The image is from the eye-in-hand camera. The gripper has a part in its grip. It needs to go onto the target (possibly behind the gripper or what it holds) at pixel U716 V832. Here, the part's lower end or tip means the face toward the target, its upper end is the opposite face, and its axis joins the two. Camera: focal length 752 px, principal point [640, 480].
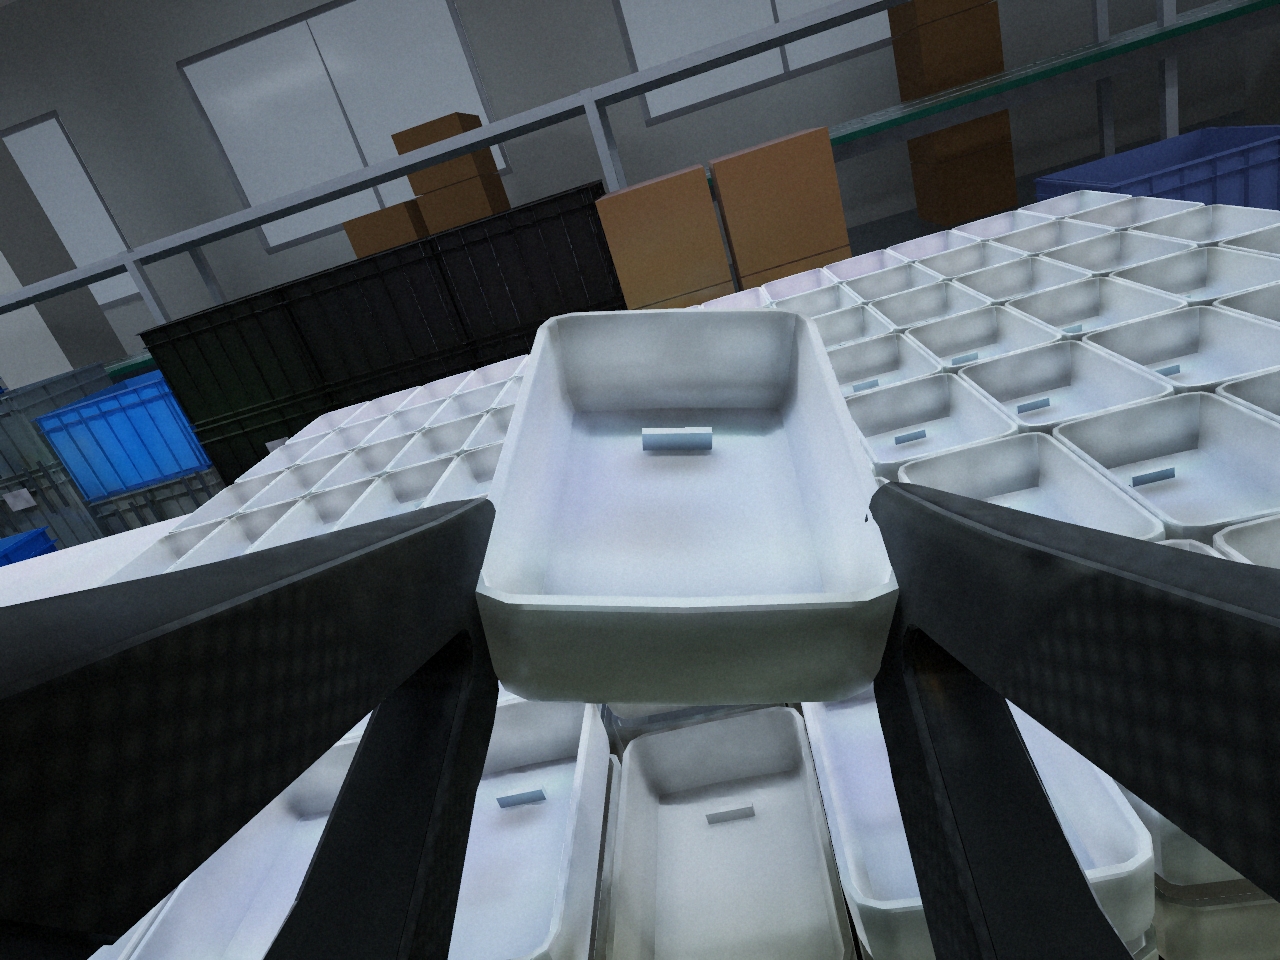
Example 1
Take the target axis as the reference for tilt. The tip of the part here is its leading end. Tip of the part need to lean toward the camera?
Yes
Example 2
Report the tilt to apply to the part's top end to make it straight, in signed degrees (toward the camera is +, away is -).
-16.1°
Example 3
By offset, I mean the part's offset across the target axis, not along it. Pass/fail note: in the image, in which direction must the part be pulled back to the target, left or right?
Left
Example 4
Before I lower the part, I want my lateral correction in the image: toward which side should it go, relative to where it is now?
The left.
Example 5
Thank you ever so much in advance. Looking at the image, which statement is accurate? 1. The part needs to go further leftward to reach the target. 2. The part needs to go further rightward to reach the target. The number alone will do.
1
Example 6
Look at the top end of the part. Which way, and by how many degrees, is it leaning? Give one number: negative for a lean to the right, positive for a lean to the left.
-12.3°
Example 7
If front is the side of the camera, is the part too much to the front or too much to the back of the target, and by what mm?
Too much to the front, 15 mm.
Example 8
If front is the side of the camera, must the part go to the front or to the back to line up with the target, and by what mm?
To the back, 15 mm.
